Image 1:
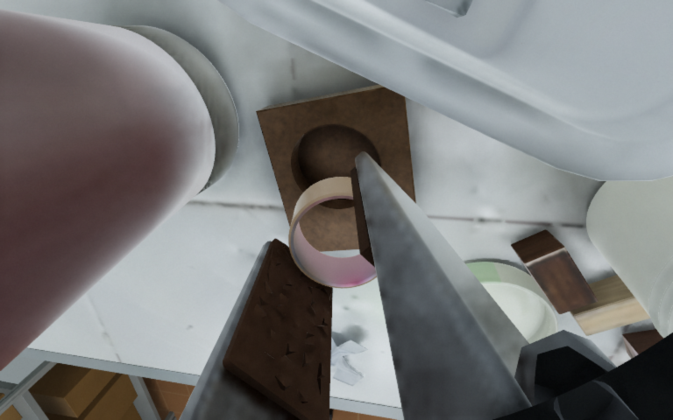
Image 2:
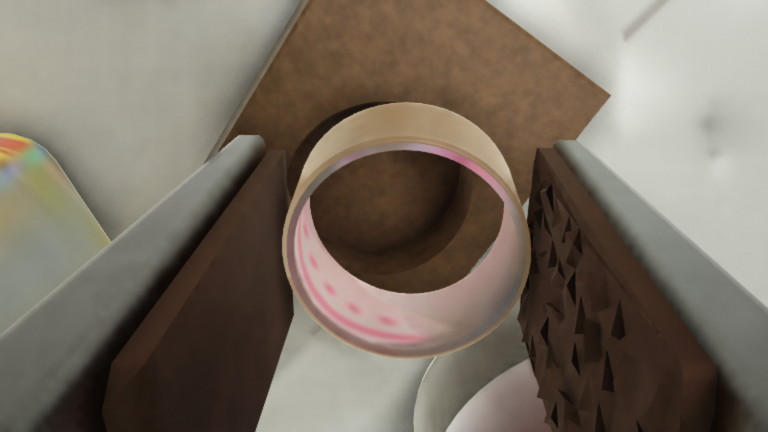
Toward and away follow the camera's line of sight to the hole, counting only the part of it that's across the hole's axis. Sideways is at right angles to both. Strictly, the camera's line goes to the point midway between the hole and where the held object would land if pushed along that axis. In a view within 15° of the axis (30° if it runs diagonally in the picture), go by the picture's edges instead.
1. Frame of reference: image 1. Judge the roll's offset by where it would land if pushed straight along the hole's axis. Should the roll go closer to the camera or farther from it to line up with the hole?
Closer

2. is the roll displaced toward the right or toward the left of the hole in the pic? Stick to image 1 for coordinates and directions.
toward the right

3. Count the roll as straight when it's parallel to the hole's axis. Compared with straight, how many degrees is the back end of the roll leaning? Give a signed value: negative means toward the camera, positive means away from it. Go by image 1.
-8°

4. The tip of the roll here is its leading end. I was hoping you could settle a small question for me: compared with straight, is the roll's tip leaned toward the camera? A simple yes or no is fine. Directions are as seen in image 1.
No

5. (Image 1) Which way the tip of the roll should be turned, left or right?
It should be turned to the right.

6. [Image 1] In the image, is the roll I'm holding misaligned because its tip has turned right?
No

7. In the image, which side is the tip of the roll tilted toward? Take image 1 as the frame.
Left
